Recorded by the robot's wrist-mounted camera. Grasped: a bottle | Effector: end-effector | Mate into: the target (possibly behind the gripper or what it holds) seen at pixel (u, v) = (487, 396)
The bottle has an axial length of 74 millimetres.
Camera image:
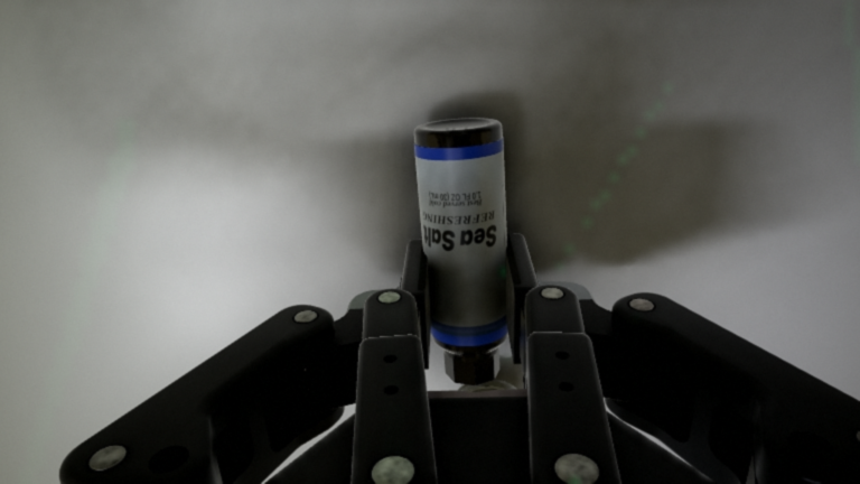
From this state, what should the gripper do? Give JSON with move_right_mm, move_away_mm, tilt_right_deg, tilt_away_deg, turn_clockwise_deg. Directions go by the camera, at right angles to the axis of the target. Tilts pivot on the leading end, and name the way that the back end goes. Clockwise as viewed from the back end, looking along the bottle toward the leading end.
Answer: {"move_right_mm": 4.1, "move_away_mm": -1.8, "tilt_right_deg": 0, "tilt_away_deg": 0, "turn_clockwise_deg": 0}
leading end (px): (472,370)
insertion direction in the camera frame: [0.07, 0.94, 0.32]
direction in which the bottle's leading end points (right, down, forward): [0.08, 0.94, 0.33]
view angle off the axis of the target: 56°
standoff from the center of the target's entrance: 8.2 mm
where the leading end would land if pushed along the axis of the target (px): (473,393)
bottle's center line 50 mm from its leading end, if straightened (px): (463,212)
